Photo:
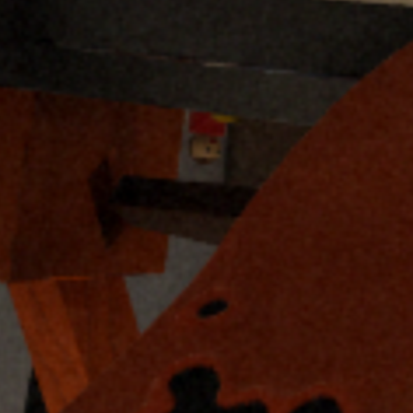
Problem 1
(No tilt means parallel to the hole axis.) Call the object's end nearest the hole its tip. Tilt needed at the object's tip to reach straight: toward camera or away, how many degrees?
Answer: Toward, 23°
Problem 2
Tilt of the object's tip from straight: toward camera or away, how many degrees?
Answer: Away, 23°
